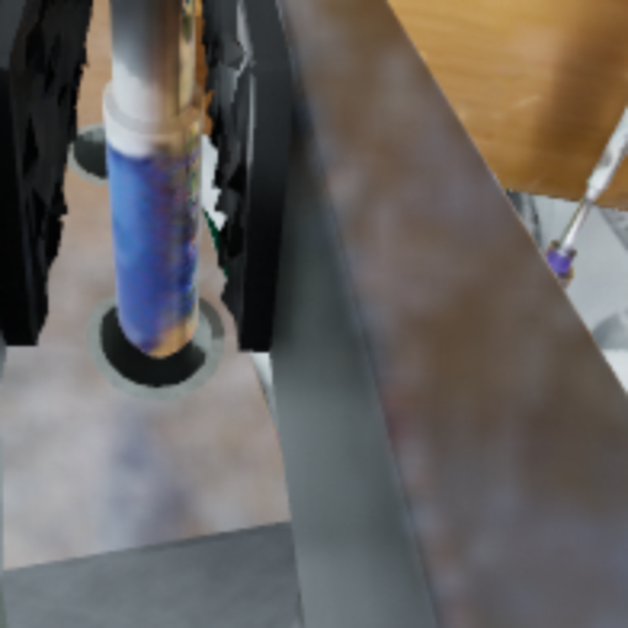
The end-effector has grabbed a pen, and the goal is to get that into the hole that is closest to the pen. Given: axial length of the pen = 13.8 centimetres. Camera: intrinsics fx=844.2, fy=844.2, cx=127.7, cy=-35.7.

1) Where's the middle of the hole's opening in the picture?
[154, 335]
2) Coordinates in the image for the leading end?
[157, 333]
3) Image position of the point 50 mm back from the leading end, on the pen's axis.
[154, 74]
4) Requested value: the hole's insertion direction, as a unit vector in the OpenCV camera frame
[0.02, 0.89, 0.45]
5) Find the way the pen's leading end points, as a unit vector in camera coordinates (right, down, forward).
[0.03, 0.85, 0.52]
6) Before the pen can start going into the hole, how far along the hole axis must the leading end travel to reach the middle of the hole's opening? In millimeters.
4.6 mm
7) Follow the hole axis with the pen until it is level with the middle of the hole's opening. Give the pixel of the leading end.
[157, 354]
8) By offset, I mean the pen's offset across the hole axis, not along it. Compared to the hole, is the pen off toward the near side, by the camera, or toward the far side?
Toward the near side, 3.5 mm.
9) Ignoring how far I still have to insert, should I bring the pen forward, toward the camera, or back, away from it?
I should bring it back.
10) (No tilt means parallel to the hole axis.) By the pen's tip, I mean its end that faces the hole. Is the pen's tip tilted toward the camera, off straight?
No.
